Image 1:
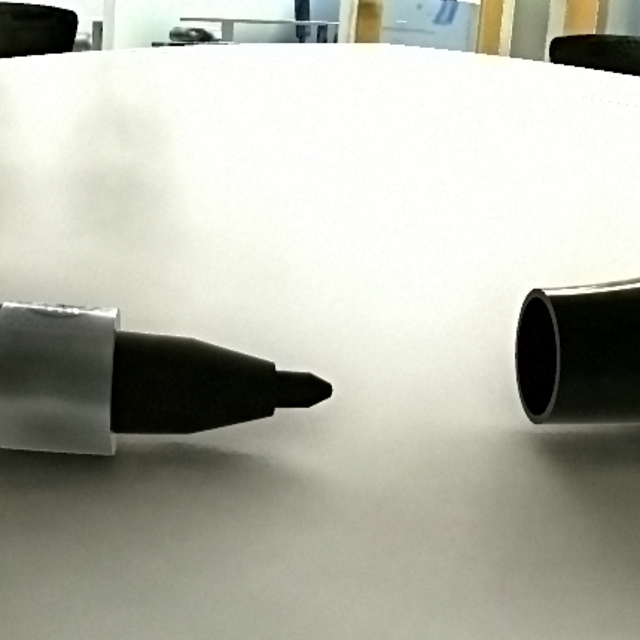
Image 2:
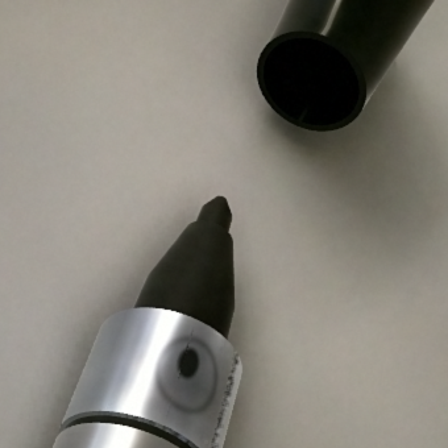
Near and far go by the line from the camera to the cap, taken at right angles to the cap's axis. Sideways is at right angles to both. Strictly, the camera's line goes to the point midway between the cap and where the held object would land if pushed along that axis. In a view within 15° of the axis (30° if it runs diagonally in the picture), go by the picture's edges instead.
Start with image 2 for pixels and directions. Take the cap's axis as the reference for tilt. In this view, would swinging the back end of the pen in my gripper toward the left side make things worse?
No
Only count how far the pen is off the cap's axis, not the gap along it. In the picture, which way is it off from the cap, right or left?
left
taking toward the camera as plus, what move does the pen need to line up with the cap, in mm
+3.8 mm
